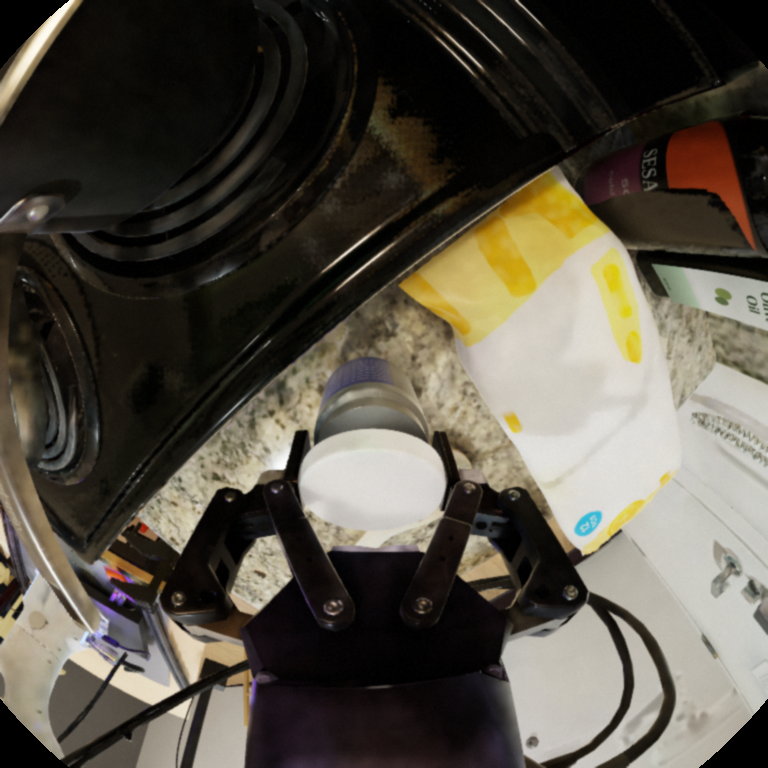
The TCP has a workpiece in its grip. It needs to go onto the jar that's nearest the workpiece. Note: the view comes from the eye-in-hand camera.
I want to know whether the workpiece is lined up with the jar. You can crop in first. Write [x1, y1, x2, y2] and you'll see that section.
[240, 330, 490, 580]
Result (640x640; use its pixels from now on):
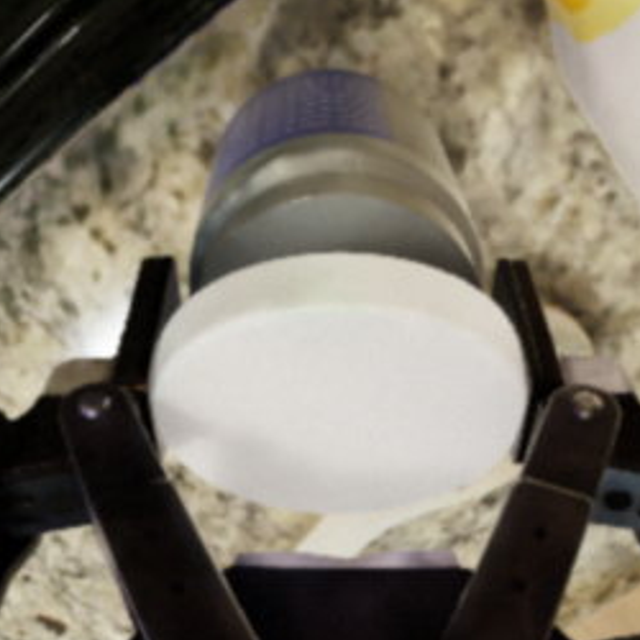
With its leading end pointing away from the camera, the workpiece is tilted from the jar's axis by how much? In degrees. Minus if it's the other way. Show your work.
If it were straight, the workpiece would be seen about 35° from end-on
It's seen about 54° from end-on
Its tail end leans 54 - 35 = 19° away from the camera, so its leading end points toward the camera
Answer: -19
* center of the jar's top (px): x=340, y=329
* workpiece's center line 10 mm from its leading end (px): x=339, y=425
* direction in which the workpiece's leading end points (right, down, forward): [-0.03, -0.62, 0.78]
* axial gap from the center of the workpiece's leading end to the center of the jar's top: 17.2 mm
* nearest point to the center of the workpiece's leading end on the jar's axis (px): x=342, y=380
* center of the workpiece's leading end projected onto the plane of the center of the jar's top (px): x=337, y=328
